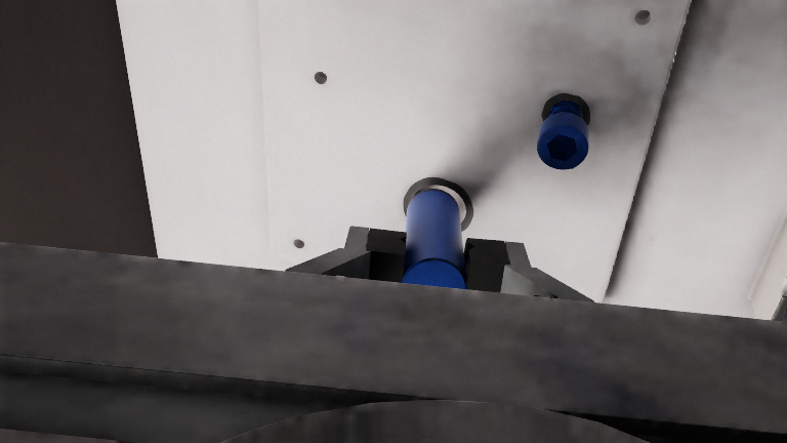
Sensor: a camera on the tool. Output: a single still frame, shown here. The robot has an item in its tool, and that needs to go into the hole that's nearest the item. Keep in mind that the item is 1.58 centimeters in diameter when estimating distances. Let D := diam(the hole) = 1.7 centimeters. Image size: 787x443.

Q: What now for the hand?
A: Swing the item's tail end 7° to the left and 15° away from the viewer, pivoting on its leading end. Move the item 1 mm to the right and 2 mm away from the viewer. Then slide it straight in.
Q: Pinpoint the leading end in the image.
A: x=433, y=212
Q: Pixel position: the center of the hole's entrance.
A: x=438, y=209
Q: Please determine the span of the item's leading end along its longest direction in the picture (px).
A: 53 px
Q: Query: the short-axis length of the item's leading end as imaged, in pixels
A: 49 px
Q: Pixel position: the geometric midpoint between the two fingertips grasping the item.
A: x=433, y=258
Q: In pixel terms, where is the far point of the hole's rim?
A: x=431, y=230
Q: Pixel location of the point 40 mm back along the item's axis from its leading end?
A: x=433, y=271
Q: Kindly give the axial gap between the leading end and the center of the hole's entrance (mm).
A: 6 mm
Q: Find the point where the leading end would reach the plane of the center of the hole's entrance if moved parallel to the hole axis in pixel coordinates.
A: x=436, y=202
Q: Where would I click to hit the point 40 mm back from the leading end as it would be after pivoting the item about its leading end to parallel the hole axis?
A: x=405, y=298
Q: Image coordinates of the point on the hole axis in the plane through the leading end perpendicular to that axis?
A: x=435, y=219
